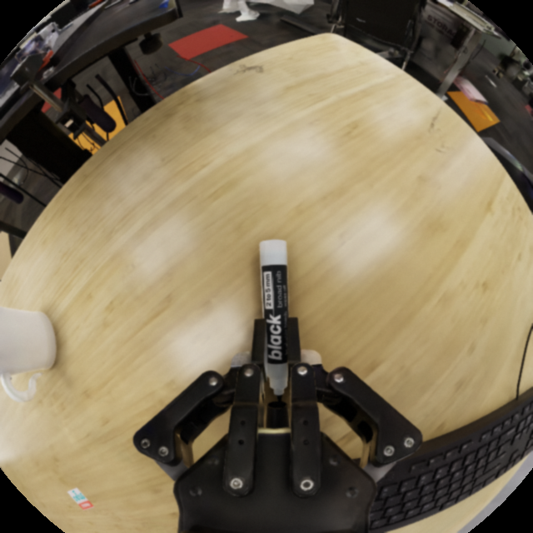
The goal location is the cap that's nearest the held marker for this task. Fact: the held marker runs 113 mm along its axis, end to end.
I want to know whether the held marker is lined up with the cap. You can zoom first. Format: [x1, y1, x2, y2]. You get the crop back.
[220, 350, 320, 450]
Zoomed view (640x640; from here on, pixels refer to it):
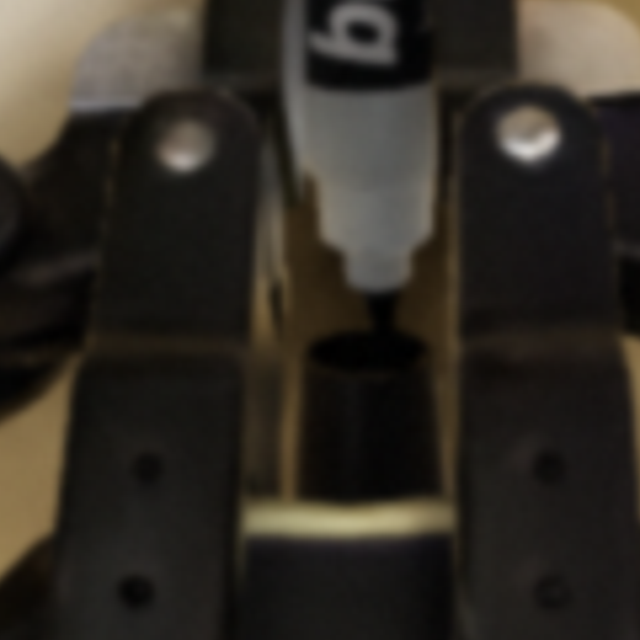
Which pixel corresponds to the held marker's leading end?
(380, 333)
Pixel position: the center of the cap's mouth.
(367, 351)
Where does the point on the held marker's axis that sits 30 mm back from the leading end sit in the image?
(372, 89)
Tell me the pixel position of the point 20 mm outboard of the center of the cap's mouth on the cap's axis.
(363, 186)
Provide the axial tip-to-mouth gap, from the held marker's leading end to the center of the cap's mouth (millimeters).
1.5 mm
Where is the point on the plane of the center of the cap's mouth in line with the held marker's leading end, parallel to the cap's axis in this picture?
(381, 345)
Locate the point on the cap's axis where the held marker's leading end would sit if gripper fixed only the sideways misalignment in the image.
(367, 339)
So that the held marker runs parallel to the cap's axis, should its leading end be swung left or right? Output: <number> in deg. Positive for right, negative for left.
-1
